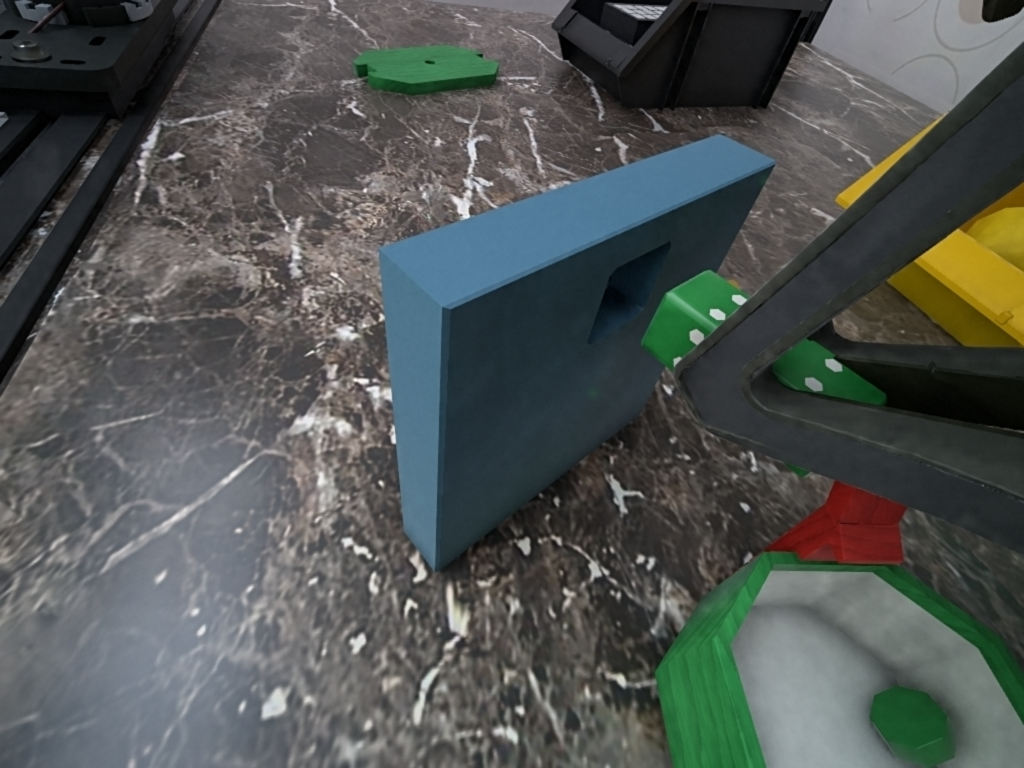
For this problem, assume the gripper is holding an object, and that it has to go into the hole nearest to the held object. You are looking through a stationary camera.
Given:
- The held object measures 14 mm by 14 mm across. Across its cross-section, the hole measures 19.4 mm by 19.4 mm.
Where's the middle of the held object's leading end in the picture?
[672, 306]
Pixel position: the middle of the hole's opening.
[628, 294]
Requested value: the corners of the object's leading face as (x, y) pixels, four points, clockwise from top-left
[663, 290], [709, 265], [679, 320], [636, 346]
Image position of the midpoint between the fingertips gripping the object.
[724, 375]
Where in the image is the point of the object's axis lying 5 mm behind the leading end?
[692, 322]
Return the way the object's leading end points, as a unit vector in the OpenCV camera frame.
[-0.64, -0.65, 0.41]
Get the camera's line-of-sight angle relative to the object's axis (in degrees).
73°
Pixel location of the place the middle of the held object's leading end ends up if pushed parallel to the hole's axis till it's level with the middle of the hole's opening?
[635, 281]
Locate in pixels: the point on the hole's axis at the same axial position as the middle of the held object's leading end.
[664, 320]
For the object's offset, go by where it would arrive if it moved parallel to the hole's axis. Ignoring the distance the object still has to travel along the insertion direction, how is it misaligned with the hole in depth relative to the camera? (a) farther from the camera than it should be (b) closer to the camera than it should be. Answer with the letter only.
b
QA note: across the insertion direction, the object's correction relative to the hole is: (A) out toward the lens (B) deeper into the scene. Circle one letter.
B
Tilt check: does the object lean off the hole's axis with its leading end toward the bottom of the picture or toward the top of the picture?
Up
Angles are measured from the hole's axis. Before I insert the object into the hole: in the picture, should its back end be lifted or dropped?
Lifted
